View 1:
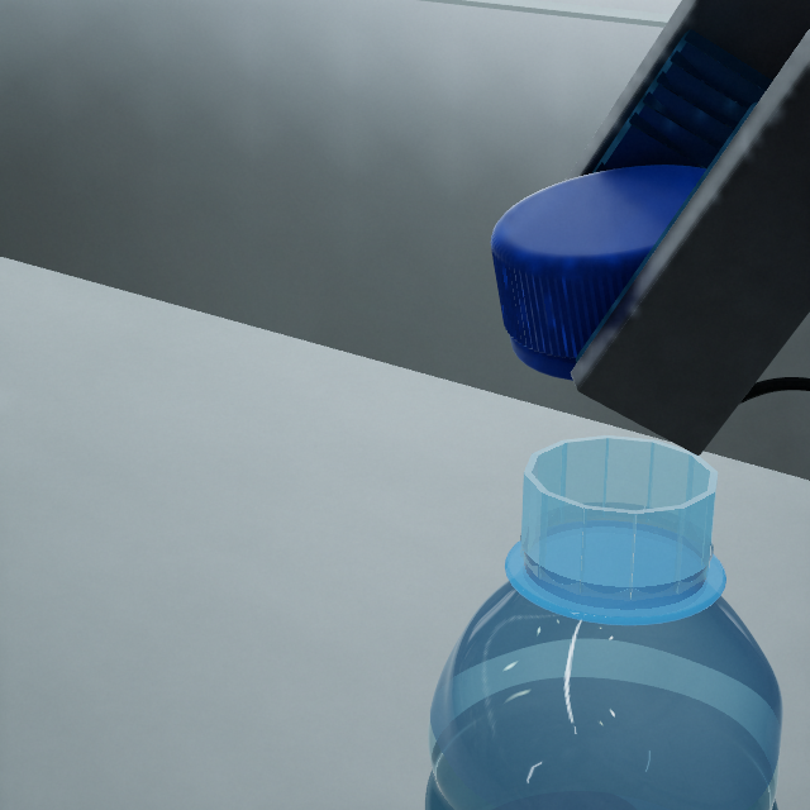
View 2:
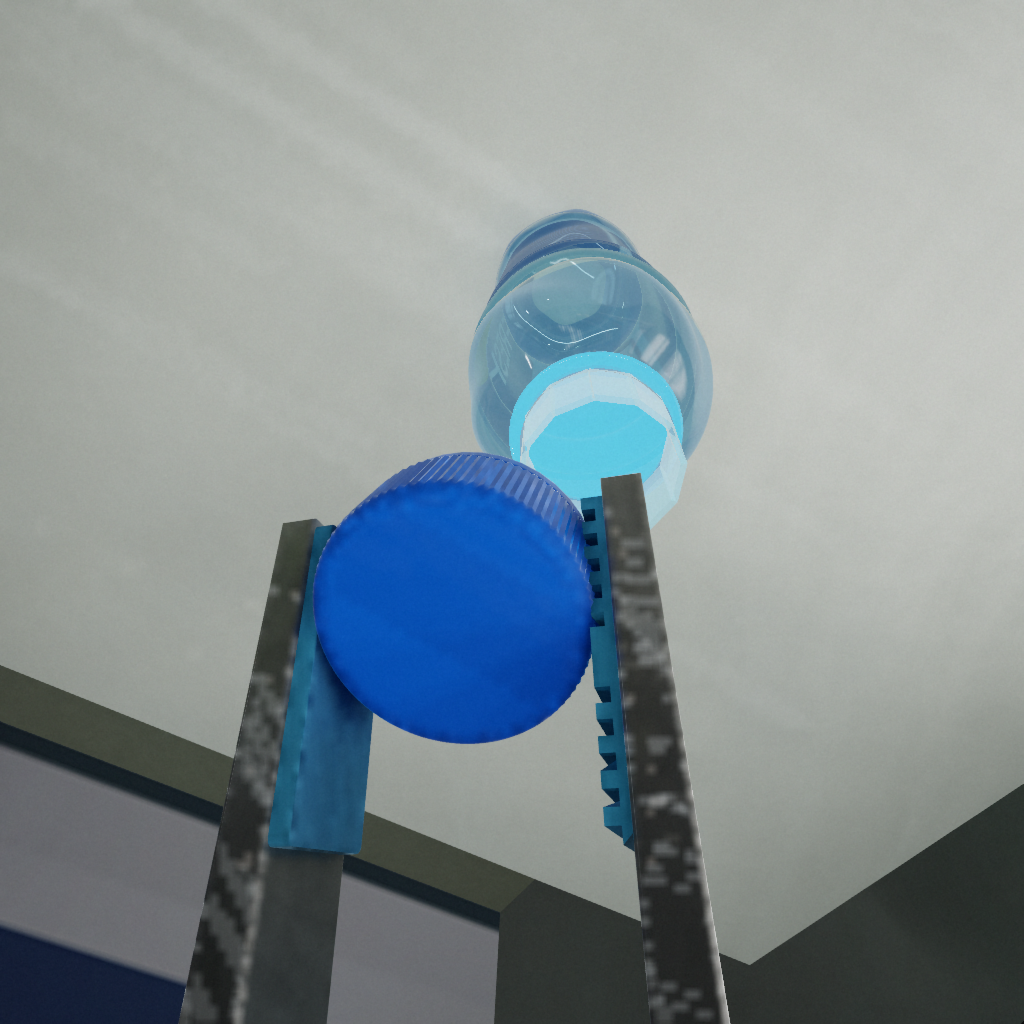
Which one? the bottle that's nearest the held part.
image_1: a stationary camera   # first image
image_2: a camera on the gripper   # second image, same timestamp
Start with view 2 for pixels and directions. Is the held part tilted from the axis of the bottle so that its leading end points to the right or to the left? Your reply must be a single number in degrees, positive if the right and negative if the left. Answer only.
6

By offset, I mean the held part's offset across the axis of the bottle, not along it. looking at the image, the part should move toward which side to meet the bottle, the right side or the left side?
the right side

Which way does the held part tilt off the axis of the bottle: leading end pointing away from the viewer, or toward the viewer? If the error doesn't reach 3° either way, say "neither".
away
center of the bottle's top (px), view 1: (621, 472)
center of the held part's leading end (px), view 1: (634, 325)
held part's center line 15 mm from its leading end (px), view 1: (621, 241)
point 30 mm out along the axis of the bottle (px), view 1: (630, 317)
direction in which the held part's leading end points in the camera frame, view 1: [0.20, 0.88, 0.44]
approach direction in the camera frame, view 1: [-0.01, 0.93, 0.36]
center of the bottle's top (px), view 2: (601, 474)
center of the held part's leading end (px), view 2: (476, 568)
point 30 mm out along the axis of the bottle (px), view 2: (615, 549)
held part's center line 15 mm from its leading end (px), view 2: (455, 608)
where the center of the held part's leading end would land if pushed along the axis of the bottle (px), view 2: (491, 473)
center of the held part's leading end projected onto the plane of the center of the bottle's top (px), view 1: (622, 527)
